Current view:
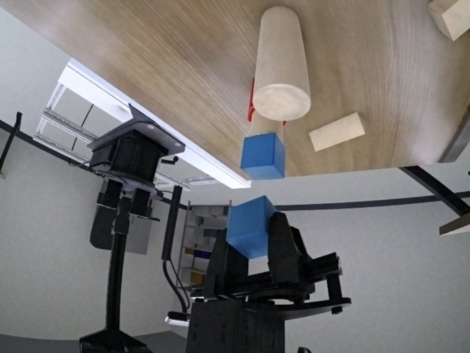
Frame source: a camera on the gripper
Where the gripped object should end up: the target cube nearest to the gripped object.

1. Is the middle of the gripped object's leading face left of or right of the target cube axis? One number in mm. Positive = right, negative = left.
-1.8
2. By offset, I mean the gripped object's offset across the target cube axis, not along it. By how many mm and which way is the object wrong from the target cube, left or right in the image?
1.8 mm left
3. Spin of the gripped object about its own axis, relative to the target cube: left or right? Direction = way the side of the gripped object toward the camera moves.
left
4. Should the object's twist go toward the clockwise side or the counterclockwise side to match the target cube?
clockwise
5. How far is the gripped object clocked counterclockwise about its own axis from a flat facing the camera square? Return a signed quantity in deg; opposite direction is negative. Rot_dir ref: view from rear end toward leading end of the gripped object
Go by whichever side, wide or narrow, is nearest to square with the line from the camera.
30
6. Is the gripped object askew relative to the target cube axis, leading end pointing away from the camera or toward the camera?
away
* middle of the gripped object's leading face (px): [257, 213]
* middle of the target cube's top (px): [263, 173]
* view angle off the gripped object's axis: 50°
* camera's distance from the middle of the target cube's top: 17.3 cm
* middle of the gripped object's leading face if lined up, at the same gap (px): [259, 214]
